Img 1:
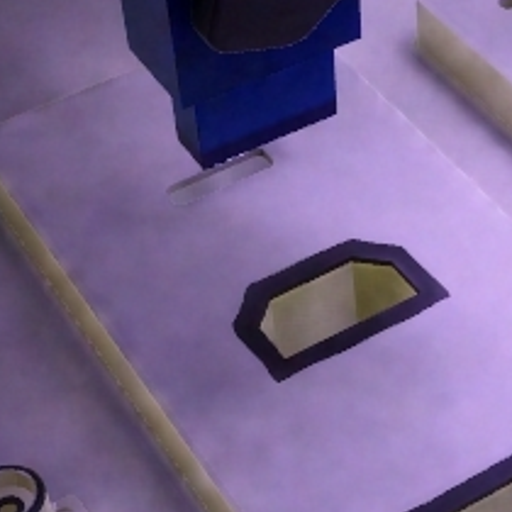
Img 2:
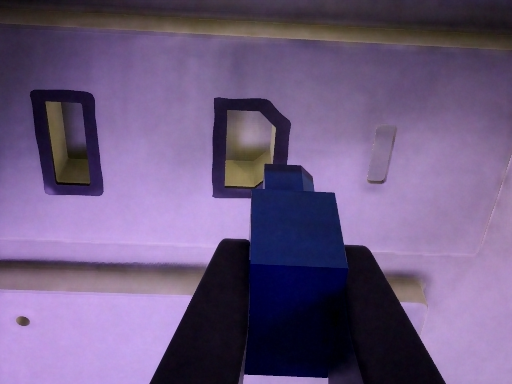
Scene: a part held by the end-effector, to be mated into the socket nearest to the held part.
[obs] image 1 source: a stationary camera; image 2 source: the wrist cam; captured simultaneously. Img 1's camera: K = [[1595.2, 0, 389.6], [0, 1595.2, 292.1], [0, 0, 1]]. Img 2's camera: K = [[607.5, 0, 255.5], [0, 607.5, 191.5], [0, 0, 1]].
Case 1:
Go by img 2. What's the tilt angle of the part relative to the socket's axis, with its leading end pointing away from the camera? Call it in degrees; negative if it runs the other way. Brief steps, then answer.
Leading end at (285, 206)
20 mm back along its center line: (289, 289)
If it were straight, that would be at (293, 287)
The difference has a component of 1.9 px further from the camera
At about 5.3 px/mm, that's 1.9 / 5.3 = 0.4 mm
Its tail end leans asin(0.4 / 20) = 1° that way, so its leading end points nearer to the camera
So: -1

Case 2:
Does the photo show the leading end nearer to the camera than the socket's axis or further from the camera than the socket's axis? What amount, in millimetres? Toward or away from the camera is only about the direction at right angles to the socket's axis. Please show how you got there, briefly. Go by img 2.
Img 2: leading end at (285, 206), socket at (250, 151)
Img 1: leading end at (253, 121), socket at (332, 299)
Let g be the gap along the axis, d the offset away from img 2's camera, and s the offset to the right in img 2
s ≈ 5.9 mm
In img 2 it looks 9.2 mm out along the axis: 0.5 g + 0.87 d - 0.04 s = 9.2
In img 1 it looks -6.3 mm across the axis (right is positive): 0.84 d - 0.55 s = -6.3
Solving: g = 25.2 mm, d = -3.6 mm
So: Nearer, 3.6 mm
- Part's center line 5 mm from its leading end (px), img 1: (249, 84)
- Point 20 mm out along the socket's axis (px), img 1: (318, 171)
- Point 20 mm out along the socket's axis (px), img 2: (251, 207)
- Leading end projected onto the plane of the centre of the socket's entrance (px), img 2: (277, 133)
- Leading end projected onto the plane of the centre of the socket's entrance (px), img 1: (277, 288)

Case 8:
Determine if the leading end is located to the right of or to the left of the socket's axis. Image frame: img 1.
Left

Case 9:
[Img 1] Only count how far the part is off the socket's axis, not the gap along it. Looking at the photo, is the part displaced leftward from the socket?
Yes
